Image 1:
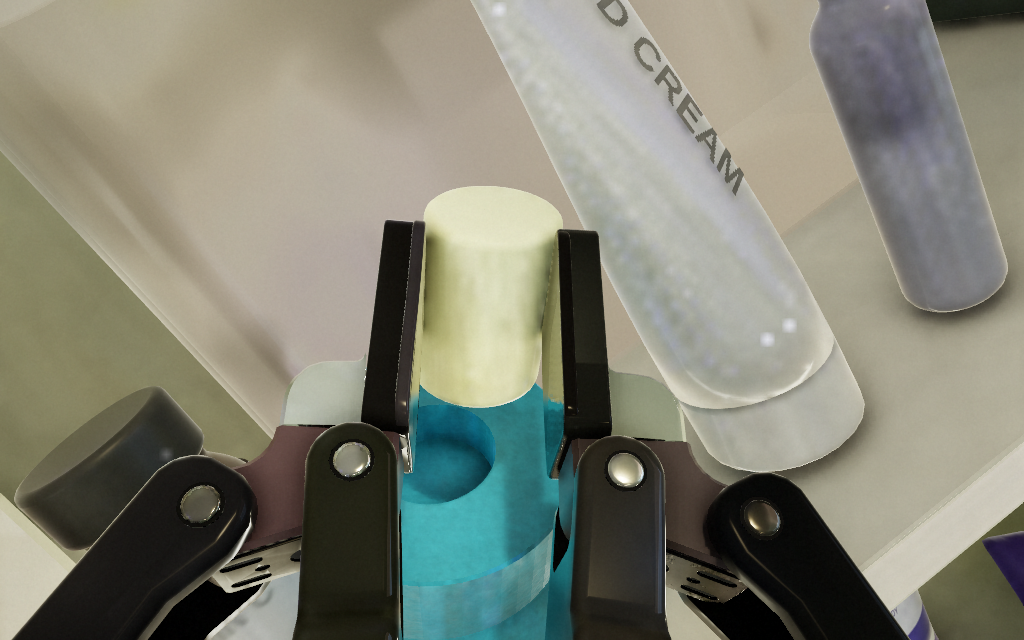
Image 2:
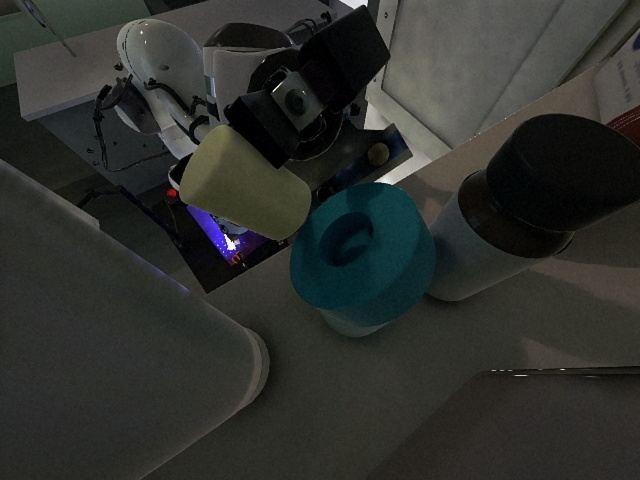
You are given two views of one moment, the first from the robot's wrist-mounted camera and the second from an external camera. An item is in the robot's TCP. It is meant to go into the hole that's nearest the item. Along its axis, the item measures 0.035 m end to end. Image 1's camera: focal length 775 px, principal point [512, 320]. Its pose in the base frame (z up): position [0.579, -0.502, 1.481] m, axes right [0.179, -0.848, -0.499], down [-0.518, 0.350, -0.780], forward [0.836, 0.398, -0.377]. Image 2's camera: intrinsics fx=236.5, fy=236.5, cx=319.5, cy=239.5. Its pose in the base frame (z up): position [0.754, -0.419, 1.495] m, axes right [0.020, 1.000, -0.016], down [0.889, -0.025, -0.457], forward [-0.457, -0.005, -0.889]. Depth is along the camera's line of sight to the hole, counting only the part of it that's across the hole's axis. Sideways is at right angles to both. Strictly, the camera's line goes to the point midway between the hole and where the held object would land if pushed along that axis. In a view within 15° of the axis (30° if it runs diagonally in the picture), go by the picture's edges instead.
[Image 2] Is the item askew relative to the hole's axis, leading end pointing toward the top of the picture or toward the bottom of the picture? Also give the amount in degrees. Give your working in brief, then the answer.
Leading end at [288, 210]
30 mm back along its center line: [217, 167]
If it were straight, that would be at [224, 152]
The difference has a component of 14.2 px toward the bottom of the picture
At about 3.32 px/mm, that's 14.2 / 3.32 = 4.3 mm
Its tail end leans asin(4.3 / 30) = 8° that way, so its leading end points toward the top of the picture
=> up, 8°

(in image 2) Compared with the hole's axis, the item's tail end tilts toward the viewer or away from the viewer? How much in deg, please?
toward, 8°

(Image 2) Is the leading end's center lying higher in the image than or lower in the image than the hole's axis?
lower

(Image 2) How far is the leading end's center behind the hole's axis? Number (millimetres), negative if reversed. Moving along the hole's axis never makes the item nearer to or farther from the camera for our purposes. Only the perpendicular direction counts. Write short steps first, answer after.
Image 2: leading end at [288, 210], hole at [344, 237]
Image 1: leading end at [475, 371], hole at [433, 451]
Let g be the gap along the axis, d the offset away from image 2's camera, and s the offset downward in image 2
s ≈ 8.0 mm
In image 2 it looks 22.4 mm out along the axis: 0.72 g + 0.69 d - 0.04 s = 22.4
In image 1 it looks 15.1 mm out along the axis: 0.62 g - 0.74 d + 0.28 s = 15.1
Solving: g = 26.7 mm, d = 5.0 mm
=> 5.0

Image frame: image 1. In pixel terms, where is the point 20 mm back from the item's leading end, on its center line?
[483, 284]

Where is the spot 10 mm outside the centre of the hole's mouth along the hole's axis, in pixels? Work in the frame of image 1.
[432, 422]

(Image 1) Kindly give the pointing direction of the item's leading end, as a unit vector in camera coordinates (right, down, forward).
[-0.10, 0.84, 0.53]

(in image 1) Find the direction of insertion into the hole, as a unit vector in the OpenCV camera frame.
[-0.03, 0.74, 0.68]

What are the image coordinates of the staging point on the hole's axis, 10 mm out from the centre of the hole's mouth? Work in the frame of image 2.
[332, 225]

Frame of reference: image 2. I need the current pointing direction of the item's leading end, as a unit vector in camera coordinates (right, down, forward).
[0.60, 0.34, 0.72]

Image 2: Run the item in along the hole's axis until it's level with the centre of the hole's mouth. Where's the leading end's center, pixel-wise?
[326, 245]

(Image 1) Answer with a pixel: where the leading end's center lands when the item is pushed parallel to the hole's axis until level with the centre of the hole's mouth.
[475, 454]

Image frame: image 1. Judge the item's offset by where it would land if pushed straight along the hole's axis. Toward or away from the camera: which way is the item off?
Toward the camera
